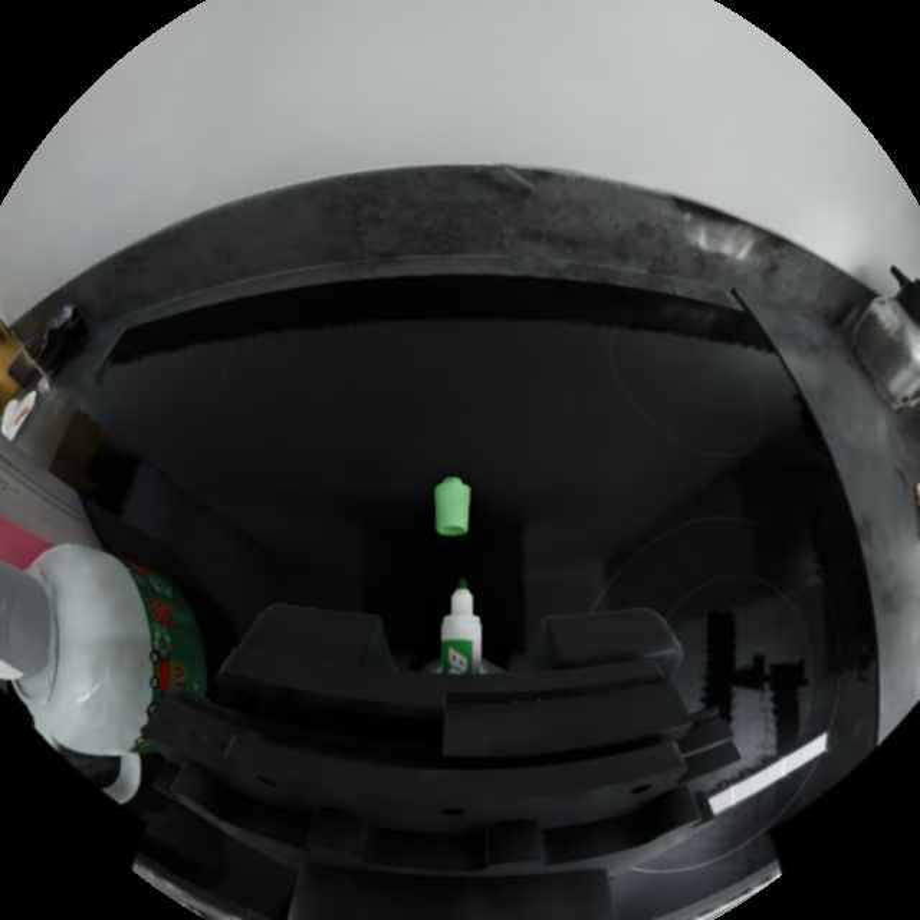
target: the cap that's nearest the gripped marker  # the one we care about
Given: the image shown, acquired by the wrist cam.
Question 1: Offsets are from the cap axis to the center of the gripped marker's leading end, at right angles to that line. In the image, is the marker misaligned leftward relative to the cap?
No
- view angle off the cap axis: 71.6°
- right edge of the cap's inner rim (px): x=466, y=530
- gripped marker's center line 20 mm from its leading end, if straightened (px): x=462, y=620
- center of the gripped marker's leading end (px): x=462, y=577
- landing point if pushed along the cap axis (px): x=462, y=526
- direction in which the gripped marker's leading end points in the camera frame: [0.02, -0.82, 0.57]
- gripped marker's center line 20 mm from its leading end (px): x=461, y=619
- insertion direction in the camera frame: [0.01, -0.87, 0.49]
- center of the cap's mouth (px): x=451, y=530
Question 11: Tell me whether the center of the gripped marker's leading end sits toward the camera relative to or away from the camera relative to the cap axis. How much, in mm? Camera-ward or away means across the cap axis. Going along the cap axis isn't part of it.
Hard to tell from this view: probably between 9.0 mm toward and 2.0 mm away. I'd look again from closer, or from another side.
